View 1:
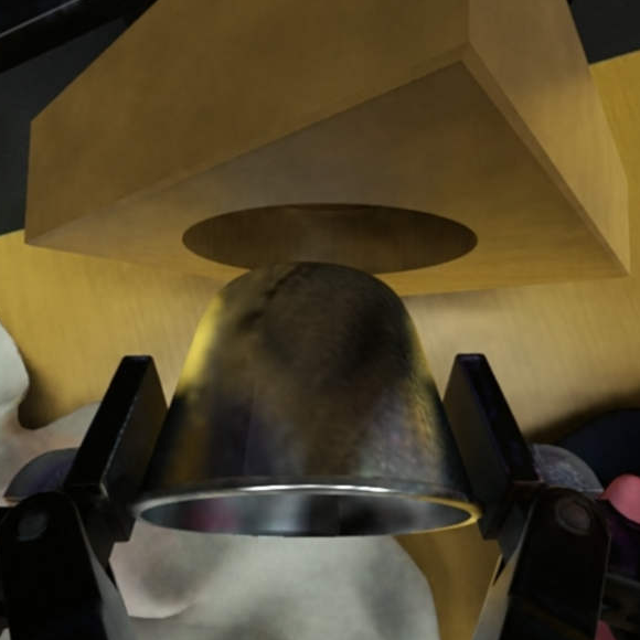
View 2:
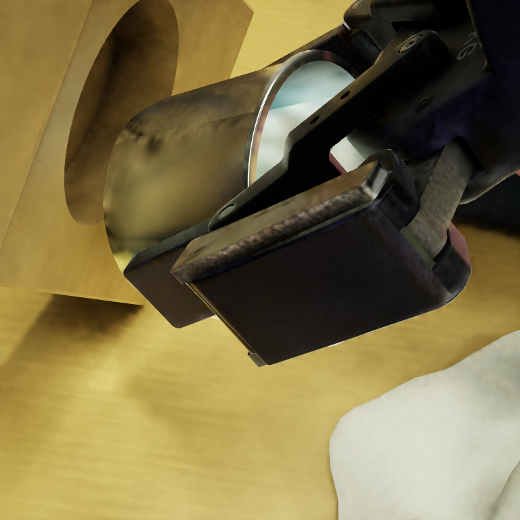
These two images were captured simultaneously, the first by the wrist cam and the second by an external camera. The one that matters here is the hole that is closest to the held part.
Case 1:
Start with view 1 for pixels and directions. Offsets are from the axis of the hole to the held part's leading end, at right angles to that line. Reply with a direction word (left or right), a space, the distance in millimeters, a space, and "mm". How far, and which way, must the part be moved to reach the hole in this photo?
right 5.3 mm

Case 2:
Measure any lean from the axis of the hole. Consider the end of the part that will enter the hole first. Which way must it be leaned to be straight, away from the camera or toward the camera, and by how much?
Toward the camera, 27°

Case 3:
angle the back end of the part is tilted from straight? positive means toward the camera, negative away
+27°

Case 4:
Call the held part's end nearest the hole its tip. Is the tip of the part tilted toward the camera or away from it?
away

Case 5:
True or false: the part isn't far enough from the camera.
False

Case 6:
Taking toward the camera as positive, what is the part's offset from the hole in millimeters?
-25.7 mm
